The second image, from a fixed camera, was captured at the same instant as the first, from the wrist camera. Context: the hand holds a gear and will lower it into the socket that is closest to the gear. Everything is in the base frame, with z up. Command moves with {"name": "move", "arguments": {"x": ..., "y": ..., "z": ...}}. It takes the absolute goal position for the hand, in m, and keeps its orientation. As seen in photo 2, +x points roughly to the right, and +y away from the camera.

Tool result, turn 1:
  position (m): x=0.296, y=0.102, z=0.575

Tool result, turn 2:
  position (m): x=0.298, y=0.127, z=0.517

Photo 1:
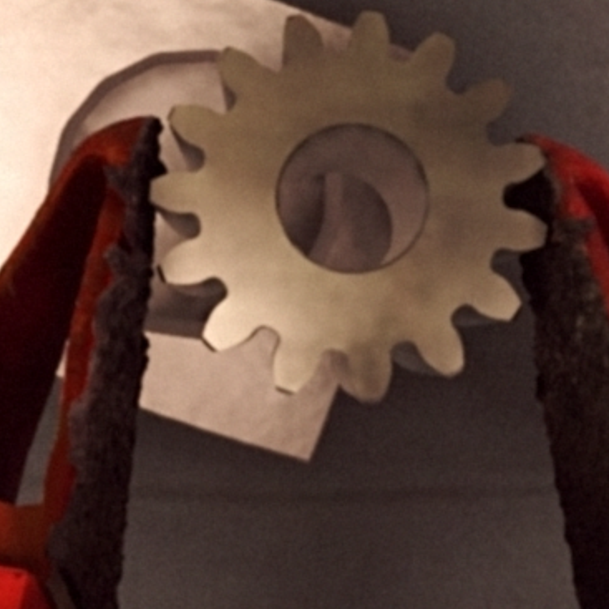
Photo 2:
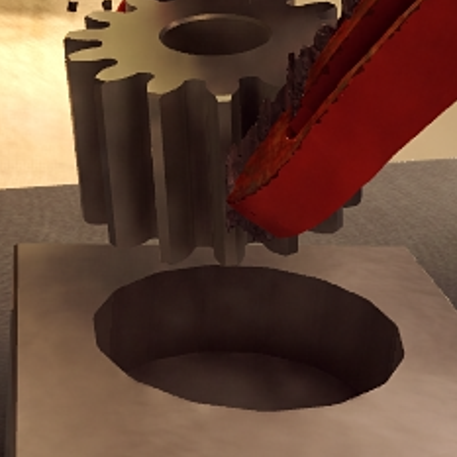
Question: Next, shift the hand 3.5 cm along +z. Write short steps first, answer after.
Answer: Now at x=0.298, y=0.127, z=0.517
Move by x=0.000, y=0.000, z=0.035
x: 0.298 + 0.000 = 0.298
y: 0.127 + 0.000 = 0.127
z: 0.517 + 0.035 = 0.552
Answer: {"name": "move", "arguments": {"x": 0.298, "y": 0.127, "z": 0.552}}

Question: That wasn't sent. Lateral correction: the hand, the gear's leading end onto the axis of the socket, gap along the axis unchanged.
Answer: {"name": "move", "arguments": {"x": 0.305, "y": 0.110, "z": 0.517}}

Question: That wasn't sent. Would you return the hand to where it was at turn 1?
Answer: {"name": "move", "arguments": {"x": 0.296, "y": 0.102, "z": 0.575}}
